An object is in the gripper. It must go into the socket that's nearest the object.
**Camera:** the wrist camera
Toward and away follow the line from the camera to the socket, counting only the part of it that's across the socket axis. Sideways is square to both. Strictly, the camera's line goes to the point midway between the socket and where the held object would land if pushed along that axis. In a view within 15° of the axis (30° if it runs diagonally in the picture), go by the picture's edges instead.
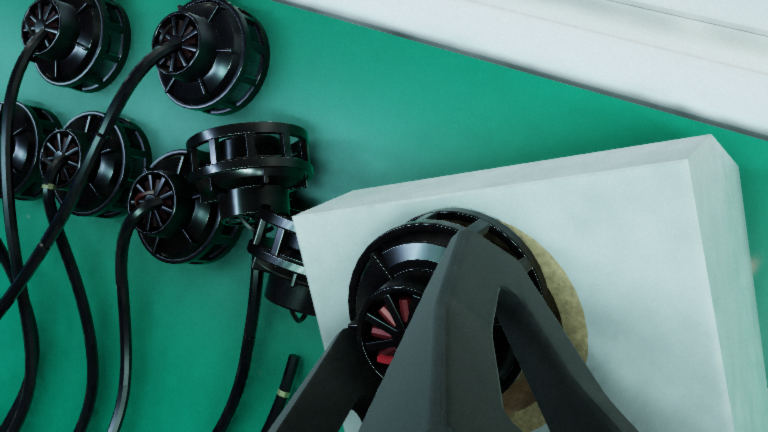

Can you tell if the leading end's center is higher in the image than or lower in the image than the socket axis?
Higher
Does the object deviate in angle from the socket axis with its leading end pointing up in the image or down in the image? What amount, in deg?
Up, 1 degree
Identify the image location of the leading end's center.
(461, 295)
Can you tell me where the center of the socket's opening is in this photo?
(470, 327)
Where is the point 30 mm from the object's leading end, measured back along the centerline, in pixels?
(396, 349)
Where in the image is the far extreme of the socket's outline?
(411, 377)
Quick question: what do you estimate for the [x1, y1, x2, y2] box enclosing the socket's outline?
[386, 235, 563, 416]
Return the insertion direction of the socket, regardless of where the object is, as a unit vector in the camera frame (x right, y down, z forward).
[0.47, -0.24, 0.85]
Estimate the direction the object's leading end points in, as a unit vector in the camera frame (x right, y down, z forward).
[0.46, -0.24, 0.85]
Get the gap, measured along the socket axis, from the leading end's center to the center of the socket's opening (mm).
0.7 mm
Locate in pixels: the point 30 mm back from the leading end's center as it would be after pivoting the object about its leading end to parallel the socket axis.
(395, 348)
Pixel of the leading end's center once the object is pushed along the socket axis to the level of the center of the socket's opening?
(462, 294)
